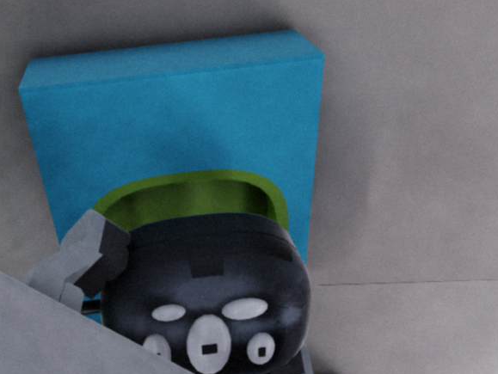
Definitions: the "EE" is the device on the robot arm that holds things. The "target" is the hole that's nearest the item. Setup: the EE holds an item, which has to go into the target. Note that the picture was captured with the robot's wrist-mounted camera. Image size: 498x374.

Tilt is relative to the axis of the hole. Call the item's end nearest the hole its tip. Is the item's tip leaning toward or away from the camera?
It's leaning away from the camera.

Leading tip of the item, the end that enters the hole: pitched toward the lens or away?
Away

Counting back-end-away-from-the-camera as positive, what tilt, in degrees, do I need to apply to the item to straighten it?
3 degrees

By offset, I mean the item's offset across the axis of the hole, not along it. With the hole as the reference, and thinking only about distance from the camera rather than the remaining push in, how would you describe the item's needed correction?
Further from the camera

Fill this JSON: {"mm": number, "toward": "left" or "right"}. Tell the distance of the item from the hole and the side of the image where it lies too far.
{"mm": 1.0, "toward": "right"}
